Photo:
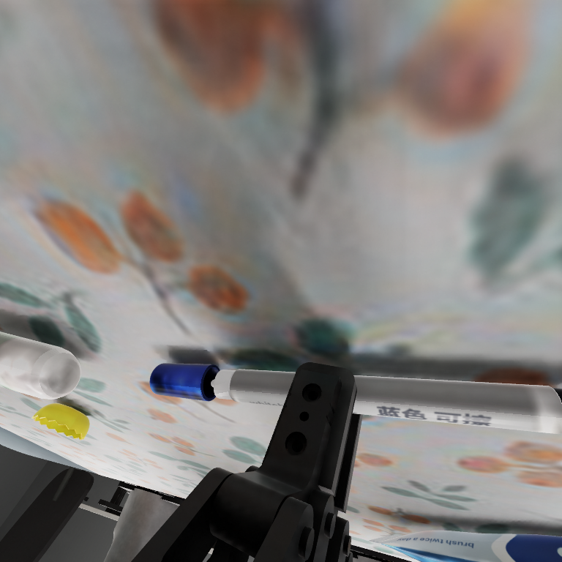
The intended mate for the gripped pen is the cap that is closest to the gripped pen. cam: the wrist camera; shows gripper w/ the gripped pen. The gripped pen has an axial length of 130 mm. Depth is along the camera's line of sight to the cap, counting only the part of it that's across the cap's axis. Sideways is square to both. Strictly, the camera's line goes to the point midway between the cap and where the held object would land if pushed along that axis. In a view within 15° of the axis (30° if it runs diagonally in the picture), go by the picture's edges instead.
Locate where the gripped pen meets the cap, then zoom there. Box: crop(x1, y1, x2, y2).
crop(140, 320, 260, 440)
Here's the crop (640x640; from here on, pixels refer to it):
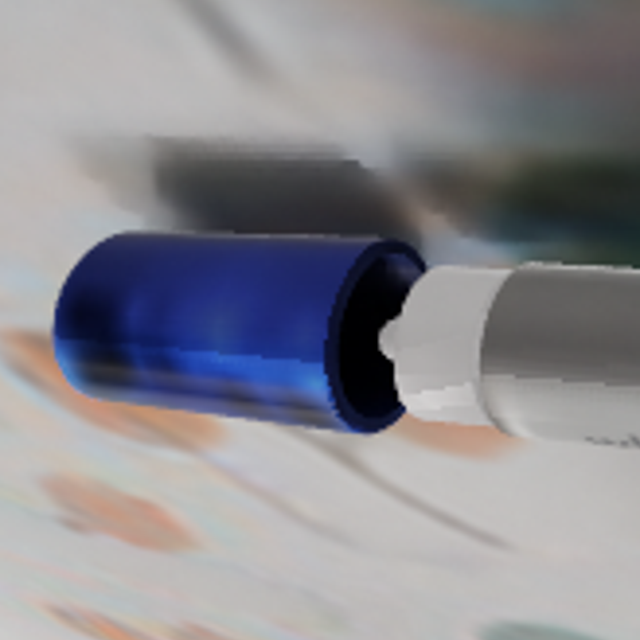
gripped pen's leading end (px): [383, 338]
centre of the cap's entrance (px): [386, 335]
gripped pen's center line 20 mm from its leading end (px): [589, 354]
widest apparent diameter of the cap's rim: 167 px
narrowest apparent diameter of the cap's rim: 89 px
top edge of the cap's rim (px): [398, 253]
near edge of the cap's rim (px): [338, 331]
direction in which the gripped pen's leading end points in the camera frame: [-0.93, 0.06, 0.36]
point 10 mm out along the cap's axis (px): [484, 342]
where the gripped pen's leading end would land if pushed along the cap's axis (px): [374, 337]
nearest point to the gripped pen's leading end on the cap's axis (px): [394, 335]

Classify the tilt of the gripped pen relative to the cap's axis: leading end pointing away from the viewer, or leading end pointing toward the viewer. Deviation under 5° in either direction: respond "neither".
neither

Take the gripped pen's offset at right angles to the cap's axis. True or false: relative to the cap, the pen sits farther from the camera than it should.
False
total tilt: 0°
